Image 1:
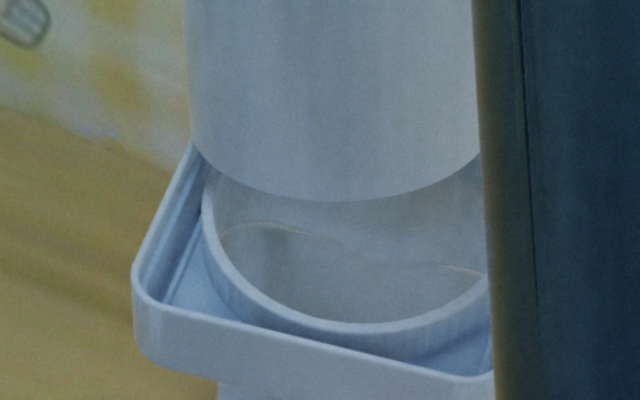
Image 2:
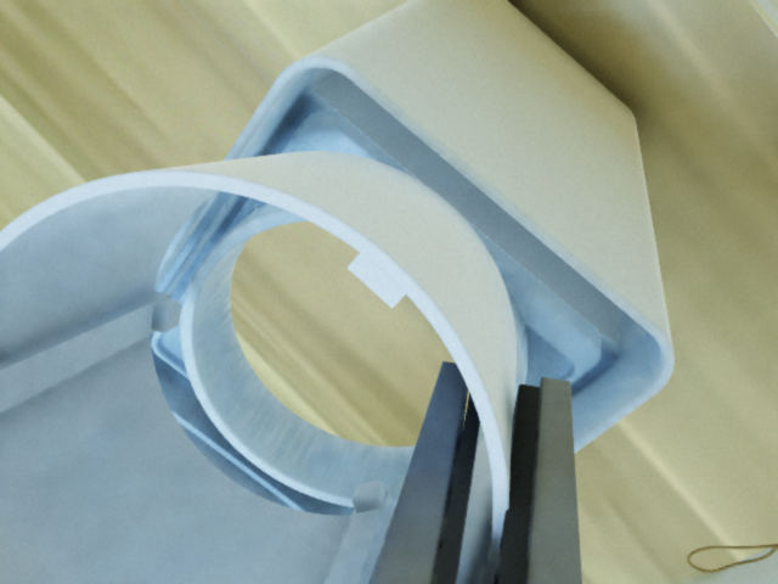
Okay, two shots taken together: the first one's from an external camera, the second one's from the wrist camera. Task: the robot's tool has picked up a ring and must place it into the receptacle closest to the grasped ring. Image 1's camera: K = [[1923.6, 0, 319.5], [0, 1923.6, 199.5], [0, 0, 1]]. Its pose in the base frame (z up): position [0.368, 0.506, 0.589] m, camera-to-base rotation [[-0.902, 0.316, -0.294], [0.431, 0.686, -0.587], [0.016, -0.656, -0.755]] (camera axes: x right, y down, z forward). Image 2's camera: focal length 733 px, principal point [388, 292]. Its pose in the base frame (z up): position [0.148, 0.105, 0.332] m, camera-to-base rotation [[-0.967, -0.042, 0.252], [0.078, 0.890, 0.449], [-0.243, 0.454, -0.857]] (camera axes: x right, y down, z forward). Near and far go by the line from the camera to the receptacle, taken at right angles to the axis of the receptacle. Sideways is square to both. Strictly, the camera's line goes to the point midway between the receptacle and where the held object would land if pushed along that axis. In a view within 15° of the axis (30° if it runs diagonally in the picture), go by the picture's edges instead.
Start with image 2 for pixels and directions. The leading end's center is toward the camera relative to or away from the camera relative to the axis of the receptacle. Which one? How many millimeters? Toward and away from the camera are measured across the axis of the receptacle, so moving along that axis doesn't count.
Toward, 12 mm
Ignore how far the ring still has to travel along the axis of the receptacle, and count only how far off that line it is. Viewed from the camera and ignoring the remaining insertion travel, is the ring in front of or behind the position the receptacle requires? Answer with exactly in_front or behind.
in_front
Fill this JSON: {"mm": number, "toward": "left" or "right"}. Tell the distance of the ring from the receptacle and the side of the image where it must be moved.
{"mm": 8, "toward": "right"}
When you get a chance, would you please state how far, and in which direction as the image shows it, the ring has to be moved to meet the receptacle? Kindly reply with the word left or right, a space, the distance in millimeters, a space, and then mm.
right 8 mm
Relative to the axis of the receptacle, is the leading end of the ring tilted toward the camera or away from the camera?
Away
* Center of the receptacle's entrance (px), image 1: [365, 183]
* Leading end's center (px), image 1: [340, 116]
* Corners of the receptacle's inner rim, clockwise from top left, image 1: [254, 13], [583, 83], [497, 385], [125, 294]
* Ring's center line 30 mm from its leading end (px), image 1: [338, 19]
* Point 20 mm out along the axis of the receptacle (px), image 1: [368, 134]
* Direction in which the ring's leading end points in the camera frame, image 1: [0.02, 0.83, 0.56]
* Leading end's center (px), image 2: [320, 347]
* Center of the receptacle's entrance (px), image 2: [349, 371]
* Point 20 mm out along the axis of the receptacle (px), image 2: [322, 422]
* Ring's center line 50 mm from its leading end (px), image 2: [229, 446]
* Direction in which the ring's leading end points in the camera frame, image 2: [0.18, -0.22, 0.96]
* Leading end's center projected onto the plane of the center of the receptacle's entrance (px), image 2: [339, 317]
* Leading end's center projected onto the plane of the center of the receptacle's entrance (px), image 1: [339, 149]
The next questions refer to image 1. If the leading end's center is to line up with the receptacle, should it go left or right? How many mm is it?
Right, 8 mm
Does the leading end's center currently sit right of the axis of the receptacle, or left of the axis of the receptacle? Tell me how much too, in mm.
Left, 8 mm
